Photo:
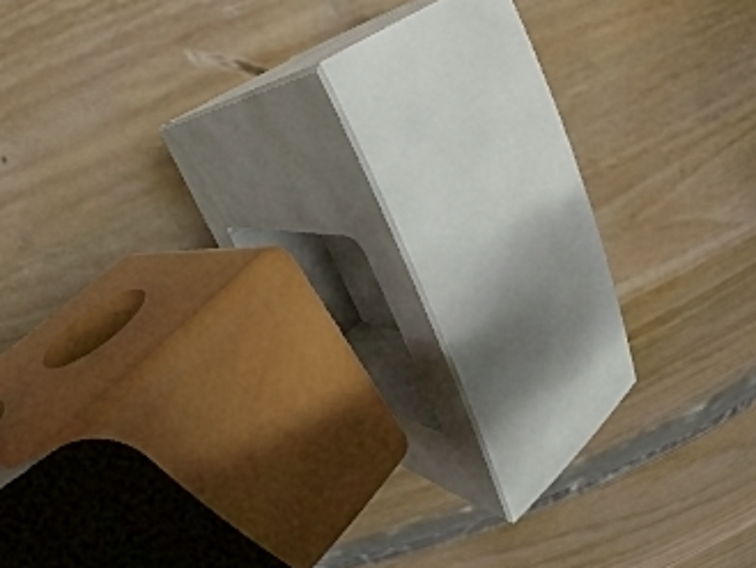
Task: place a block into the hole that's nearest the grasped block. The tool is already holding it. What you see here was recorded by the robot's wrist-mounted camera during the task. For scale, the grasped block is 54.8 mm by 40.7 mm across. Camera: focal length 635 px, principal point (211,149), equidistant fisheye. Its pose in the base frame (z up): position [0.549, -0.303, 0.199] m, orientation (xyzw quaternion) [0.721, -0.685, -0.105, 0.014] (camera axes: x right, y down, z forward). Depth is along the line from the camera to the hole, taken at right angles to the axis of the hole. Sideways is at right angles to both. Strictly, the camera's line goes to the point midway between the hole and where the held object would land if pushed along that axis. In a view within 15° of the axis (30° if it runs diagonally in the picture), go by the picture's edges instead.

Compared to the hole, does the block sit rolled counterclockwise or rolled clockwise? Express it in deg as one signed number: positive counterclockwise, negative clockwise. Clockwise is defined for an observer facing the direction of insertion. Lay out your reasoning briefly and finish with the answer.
Across its leading end, its midline runs from (195,245) to (311,412)
Matched to the hole, that would run from (195,245) to (312,412)
So it's rolled about 0°
Final answer: 0
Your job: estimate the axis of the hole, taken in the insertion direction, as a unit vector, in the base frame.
[0.42, -0.74, -0.52]
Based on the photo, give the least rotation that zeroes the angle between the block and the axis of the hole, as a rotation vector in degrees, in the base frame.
[-11, -2, -6]
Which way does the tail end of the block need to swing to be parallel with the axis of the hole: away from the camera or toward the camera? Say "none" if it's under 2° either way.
away
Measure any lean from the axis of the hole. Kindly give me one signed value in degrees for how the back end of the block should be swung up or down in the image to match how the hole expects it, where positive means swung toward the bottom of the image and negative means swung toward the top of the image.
-11°
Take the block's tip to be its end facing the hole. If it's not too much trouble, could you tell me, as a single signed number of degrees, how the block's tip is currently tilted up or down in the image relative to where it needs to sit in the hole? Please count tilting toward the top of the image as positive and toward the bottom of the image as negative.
+11°
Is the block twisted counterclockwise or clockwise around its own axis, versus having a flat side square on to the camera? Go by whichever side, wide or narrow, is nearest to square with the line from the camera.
clockwise
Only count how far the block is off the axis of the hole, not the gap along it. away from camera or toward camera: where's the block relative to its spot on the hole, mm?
toward camera, 14.0 mm
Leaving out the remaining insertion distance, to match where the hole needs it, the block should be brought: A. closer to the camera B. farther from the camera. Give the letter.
B
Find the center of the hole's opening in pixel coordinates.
(321,318)
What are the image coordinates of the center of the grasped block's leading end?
(257,335)
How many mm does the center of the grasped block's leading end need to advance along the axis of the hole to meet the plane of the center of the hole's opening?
16.8 mm
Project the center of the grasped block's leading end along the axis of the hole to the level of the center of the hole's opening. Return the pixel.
(330,285)
